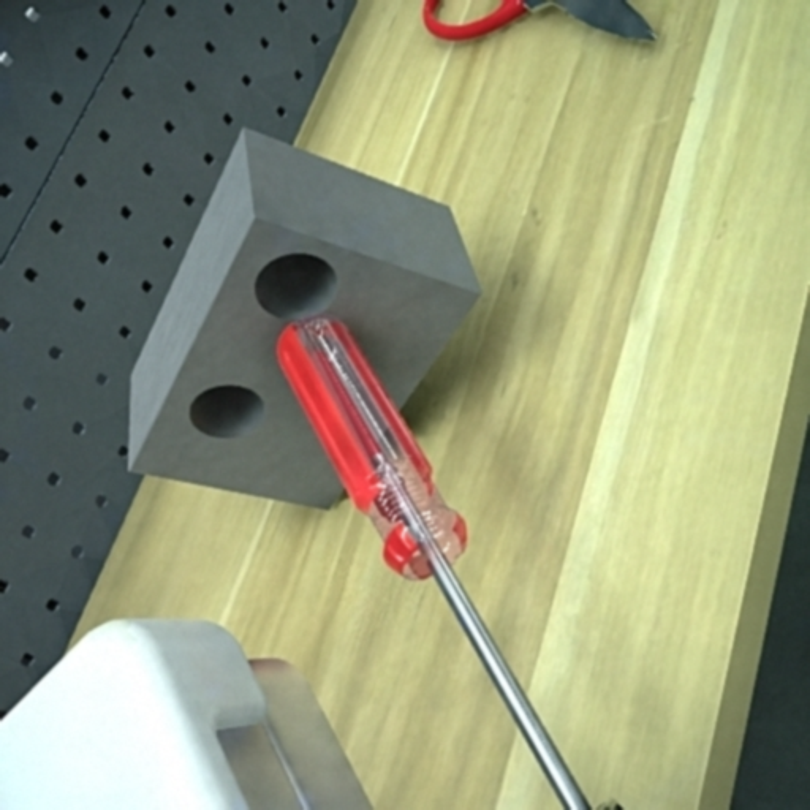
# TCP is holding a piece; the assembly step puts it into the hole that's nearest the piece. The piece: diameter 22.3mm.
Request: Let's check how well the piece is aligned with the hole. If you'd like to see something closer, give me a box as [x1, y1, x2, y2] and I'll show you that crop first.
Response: [70, 190, 490, 610]
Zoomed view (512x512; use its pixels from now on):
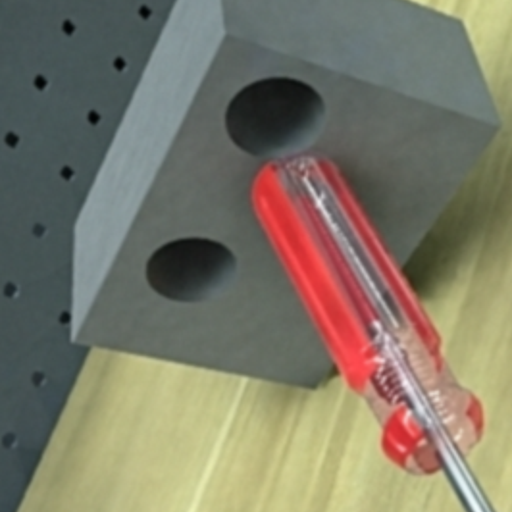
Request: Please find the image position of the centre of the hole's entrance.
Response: (276, 119)
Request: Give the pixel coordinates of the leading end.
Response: (288, 176)
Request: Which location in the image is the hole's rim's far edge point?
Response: (282, 157)
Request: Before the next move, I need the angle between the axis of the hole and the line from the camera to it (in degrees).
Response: 38°
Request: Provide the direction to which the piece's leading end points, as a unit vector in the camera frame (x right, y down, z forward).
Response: [-0.43, -0.69, 0.59]
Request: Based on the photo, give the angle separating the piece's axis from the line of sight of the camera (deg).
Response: 47°
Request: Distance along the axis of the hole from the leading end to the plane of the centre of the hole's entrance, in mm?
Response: 2 mm
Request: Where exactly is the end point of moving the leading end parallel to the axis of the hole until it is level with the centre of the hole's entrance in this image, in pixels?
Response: (287, 171)
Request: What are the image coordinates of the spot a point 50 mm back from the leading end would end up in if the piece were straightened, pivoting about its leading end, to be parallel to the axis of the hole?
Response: (313, 328)
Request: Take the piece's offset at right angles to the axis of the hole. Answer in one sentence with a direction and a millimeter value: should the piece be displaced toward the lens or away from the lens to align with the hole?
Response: It should be displaced 16 mm toward the lens.
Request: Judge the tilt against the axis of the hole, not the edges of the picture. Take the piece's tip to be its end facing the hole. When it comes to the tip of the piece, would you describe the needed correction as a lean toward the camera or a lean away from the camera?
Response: Away
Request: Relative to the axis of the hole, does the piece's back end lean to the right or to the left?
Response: Right
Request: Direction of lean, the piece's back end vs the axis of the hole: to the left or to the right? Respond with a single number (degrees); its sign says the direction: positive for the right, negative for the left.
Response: 15
